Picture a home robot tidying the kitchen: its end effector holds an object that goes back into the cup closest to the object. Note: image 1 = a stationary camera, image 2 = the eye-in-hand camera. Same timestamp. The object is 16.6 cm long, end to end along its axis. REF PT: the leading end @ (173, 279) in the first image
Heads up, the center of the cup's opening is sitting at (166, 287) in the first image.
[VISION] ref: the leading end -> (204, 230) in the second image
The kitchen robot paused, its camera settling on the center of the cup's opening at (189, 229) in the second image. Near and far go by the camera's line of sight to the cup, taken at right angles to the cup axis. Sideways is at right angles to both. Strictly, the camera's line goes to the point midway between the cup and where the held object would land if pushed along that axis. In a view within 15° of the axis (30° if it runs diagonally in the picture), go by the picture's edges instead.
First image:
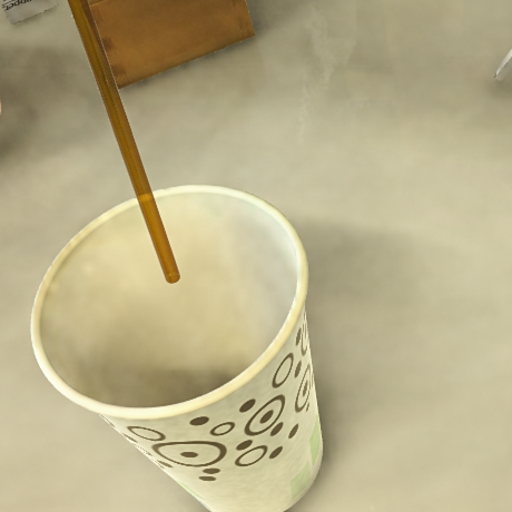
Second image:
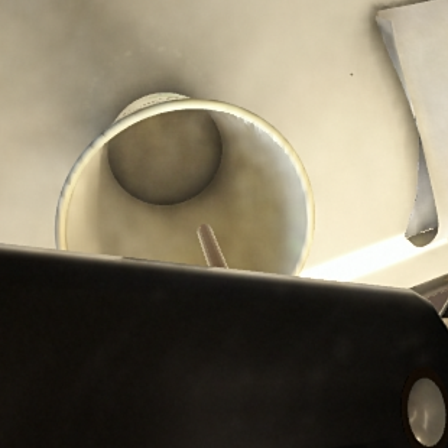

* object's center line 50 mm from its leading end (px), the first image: (130, 153)
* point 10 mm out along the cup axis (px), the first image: (157, 268)
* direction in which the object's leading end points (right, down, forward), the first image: [0.17, 0.75, 0.64]
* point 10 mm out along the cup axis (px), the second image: (193, 239)
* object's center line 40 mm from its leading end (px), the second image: (217, 264)
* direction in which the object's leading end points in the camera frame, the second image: [-0.16, -0.17, 0.97]
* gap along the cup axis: 5.7 mm
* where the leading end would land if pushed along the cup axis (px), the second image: (201, 224)
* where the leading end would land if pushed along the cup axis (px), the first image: (178, 290)
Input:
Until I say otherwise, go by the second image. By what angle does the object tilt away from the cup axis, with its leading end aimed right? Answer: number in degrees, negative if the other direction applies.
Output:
0
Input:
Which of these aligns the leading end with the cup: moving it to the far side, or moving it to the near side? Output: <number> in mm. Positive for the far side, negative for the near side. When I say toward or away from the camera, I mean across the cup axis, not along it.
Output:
0.1
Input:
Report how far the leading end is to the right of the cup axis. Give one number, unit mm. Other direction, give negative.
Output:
4.4
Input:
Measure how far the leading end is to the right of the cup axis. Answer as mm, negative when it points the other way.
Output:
4.4
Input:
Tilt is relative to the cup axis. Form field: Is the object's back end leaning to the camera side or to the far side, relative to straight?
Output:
The back end leans 7° to the camera side.
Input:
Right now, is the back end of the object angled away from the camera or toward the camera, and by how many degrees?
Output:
Toward the camera, 7 degrees
